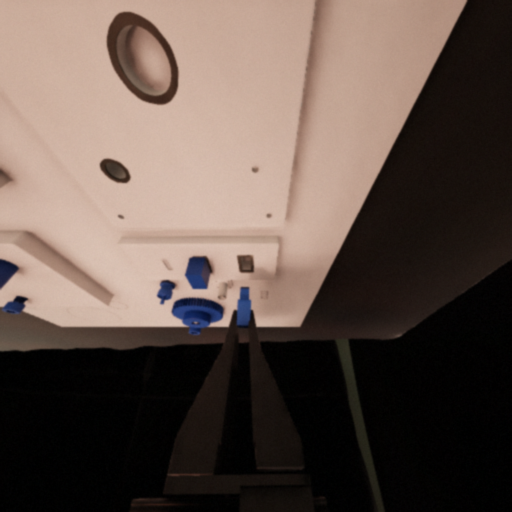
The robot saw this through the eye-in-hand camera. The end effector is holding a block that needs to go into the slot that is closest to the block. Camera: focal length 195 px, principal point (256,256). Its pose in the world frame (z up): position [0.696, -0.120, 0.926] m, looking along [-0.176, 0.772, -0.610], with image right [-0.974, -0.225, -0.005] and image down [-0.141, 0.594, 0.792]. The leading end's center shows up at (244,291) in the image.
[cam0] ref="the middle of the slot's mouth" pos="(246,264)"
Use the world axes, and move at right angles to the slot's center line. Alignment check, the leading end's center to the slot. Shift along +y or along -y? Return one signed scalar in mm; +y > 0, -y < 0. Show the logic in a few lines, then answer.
Move right ≈ 0.3 mm, along [-0.99, -0.16, 0.00]
Move to the far side ≈ -5.9 mm, along [-0.16, 0.99, 0.00]
y: 0.3 × -0.16 + -5.9 × 0.99 = -5.9 mm
So: -5.9
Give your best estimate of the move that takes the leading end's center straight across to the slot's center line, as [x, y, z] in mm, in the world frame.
[0.6, -5.9, 0.0]
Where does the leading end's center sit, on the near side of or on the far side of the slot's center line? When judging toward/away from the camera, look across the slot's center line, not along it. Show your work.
Leading end at (244,291), slot at (246,264)
Gap along the axis ≈ 21.0 mm
Pushed straight in, it lands at (245,268)
Its miss has a component of 4.0 px to the far side
Scale that way ≈ 0.69 px/mm
Offset = 4.0 / 0.69 = 5.8 mm
So: Far side
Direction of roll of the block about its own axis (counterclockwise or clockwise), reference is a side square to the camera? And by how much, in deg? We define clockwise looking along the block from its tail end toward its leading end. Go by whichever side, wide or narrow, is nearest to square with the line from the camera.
Clockwise, 2°
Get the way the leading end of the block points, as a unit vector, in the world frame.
[0.03, -0.14, -0.99]
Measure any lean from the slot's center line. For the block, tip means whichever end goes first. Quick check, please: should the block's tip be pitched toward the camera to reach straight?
No
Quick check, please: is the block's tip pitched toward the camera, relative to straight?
Yes
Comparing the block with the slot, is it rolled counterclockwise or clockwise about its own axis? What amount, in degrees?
Clockwise, 6°
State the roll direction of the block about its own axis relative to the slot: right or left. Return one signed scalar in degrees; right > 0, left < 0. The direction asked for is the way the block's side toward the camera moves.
6
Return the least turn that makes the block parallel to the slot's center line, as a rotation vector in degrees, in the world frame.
[8, 2, 0]
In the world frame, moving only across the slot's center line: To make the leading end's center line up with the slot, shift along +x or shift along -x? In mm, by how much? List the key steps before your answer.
Move right ≈ 0.3 mm, along [-0.99, -0.16, 0.00]
Move to the far side ≈ -5.9 mm, along [-0.16, 0.99, 0.00]
x: 0.3 × -0.99 + -5.9 × -0.16 = 0.6 mm
So: +x, 0.6 mm
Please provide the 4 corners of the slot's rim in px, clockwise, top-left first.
(240,257), (250,257), (251,271), (242,271)
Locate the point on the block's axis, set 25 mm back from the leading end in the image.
(243,325)
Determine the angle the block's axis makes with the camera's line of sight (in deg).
71°
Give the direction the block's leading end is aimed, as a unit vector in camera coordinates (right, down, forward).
[0.01, -0.87, 0.49]
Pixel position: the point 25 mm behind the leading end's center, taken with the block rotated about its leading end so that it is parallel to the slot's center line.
(242,323)
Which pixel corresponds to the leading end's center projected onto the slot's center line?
(245,287)
